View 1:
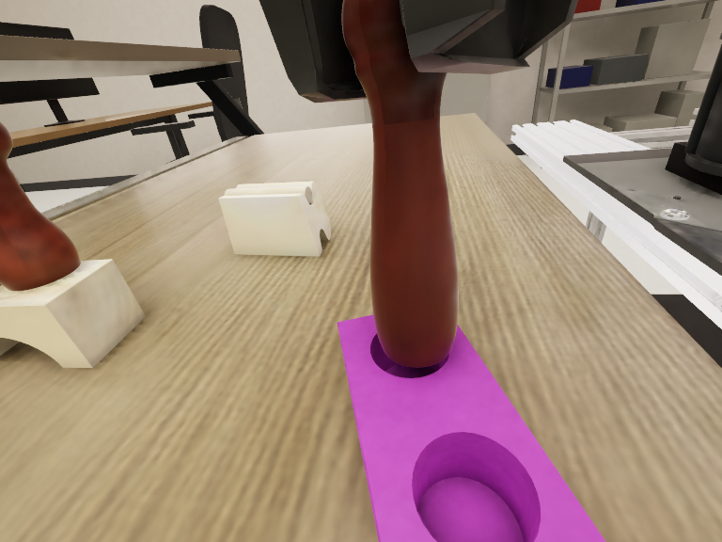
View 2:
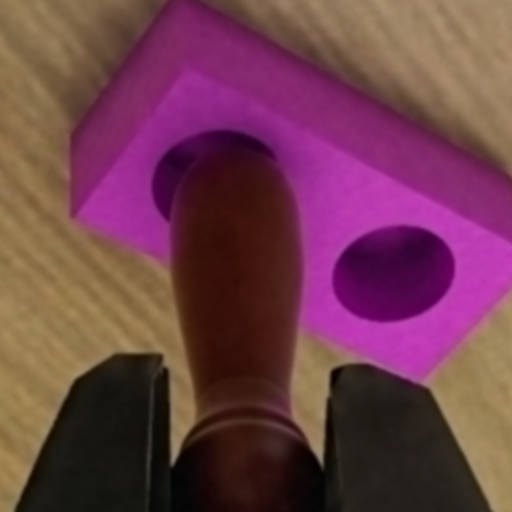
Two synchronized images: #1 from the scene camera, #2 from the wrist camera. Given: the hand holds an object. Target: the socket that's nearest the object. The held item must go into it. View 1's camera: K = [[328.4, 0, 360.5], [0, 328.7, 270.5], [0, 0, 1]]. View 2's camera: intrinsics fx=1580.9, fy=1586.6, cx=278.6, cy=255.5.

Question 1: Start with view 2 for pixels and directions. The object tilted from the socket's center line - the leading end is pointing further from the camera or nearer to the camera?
Further
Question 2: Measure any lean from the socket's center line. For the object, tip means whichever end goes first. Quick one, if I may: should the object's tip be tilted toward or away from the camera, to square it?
Toward
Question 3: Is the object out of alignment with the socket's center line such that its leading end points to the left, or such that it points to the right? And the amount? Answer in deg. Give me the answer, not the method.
Right, 3°
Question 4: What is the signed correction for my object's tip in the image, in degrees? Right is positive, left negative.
-3°
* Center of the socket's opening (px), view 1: [409, 346]
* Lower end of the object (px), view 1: [416, 344]
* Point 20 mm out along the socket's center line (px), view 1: [406, 278]
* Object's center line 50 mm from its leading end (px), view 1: [405, 114]
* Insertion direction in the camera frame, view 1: [0.11, 0.85, 0.52]
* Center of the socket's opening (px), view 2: [217, 185]
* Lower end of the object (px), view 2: [234, 193]
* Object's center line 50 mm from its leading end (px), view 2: [243, 418]
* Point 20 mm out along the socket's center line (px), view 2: [229, 271]
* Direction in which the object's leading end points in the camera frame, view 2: [-0.05, -0.57, 0.82]
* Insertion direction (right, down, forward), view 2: [-0.11, -0.62, 0.78]
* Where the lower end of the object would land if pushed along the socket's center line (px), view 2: [233, 185]
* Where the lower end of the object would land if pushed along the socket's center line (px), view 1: [416, 350]
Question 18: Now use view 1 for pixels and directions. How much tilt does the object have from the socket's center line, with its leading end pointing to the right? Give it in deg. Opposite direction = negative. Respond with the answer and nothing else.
+1
